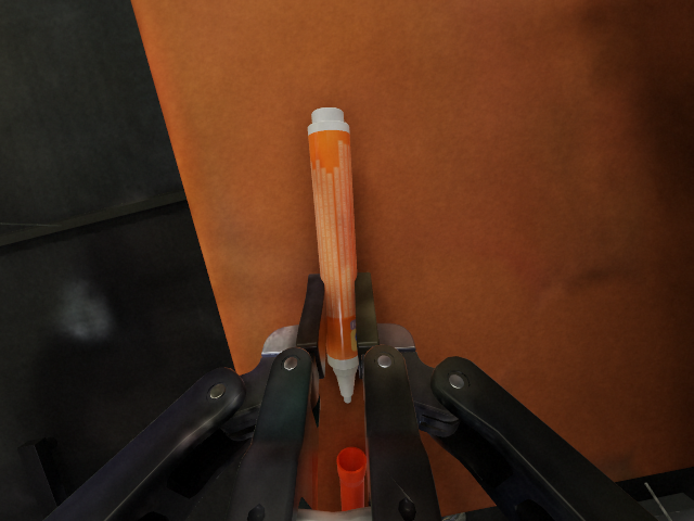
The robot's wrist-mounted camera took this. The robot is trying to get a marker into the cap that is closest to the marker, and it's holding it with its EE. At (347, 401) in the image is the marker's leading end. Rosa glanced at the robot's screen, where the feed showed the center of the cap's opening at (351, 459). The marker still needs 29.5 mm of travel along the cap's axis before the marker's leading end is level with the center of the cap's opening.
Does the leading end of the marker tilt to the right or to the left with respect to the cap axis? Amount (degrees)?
2 degrees right

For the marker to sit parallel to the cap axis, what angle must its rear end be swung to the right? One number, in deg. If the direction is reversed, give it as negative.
2

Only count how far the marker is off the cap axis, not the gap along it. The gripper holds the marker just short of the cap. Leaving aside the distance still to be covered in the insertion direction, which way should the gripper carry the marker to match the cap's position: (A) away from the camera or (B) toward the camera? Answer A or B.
B

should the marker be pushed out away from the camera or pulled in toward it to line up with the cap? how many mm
pulled in toward the camera, 1.5 mm

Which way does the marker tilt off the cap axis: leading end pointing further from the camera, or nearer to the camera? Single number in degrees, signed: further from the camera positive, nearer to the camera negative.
8

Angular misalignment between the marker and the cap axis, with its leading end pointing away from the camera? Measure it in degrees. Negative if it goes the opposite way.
8
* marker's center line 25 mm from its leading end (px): (344, 356)
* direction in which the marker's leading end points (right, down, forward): [0.06, 0.97, 0.23]
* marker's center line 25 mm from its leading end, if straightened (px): (346, 352)
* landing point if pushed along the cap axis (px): (349, 456)
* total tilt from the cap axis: 8 degrees
